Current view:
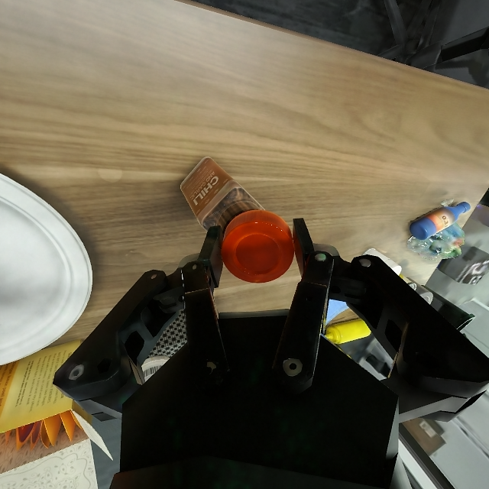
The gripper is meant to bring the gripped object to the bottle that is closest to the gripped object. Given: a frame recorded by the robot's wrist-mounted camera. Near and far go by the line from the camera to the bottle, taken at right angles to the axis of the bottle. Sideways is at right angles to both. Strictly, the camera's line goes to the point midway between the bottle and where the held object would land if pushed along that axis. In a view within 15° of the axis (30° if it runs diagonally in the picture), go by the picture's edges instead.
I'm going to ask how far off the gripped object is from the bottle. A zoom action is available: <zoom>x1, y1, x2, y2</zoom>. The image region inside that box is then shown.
<zoom>190, 160, 330, 300</zoom>
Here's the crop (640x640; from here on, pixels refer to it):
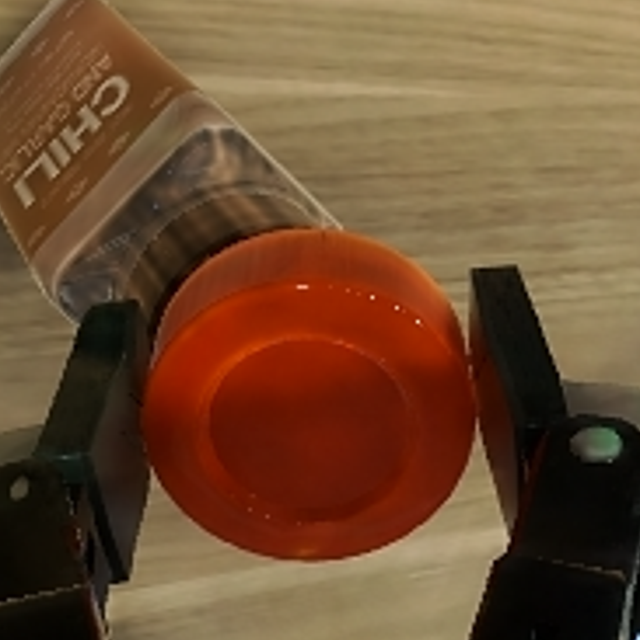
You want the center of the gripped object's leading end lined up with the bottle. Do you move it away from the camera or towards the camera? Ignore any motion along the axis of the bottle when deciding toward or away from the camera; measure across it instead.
Away
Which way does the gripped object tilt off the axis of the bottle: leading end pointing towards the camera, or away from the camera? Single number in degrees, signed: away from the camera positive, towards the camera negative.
19
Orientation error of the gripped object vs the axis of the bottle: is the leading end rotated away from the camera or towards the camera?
Away
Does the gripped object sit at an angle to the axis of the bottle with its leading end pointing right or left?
Right
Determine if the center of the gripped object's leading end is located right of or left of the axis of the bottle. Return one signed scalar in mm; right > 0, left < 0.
2.0
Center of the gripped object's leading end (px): (309, 373)
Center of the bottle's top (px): (257, 332)
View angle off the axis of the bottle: 39 degrees
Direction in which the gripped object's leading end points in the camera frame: [0.07, -0.50, 0.87]
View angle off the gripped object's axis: 29 degrees
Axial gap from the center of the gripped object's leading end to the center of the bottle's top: 17.7 mm
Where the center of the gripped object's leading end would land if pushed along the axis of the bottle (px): (259, 314)
